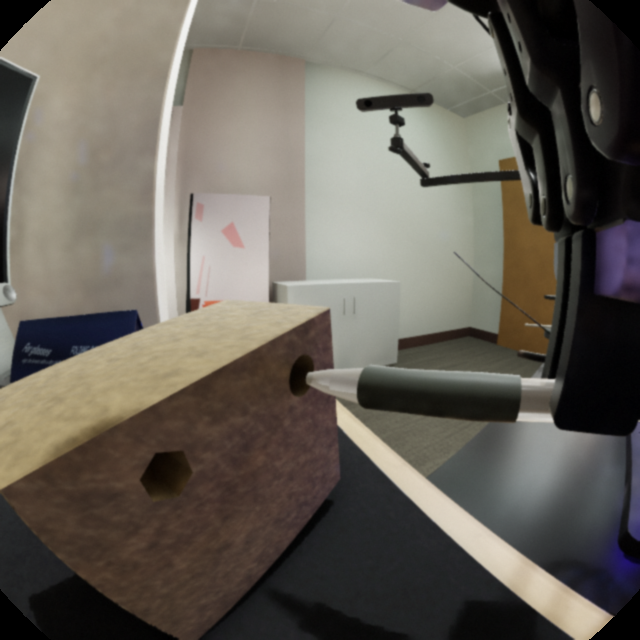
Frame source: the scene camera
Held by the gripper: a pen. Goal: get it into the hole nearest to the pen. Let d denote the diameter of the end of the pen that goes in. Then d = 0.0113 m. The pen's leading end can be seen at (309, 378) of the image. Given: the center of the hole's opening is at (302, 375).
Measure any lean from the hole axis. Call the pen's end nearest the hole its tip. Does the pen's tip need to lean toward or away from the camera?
It needs to lean toward the camera.

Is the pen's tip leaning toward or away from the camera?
It's leaning away from the camera.

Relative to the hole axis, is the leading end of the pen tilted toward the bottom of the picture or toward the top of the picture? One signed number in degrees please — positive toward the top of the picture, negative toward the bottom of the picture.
-4

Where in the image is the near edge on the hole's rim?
(290, 372)

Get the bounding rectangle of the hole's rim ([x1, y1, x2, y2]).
[289, 354, 314, 397]

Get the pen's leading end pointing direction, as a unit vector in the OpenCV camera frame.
[-0.85, -0.02, 0.52]

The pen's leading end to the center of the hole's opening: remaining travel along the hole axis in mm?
2.4 mm

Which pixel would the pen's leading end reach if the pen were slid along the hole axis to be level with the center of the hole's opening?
(302, 376)

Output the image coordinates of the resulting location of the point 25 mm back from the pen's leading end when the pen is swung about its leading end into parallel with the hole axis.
(394, 396)
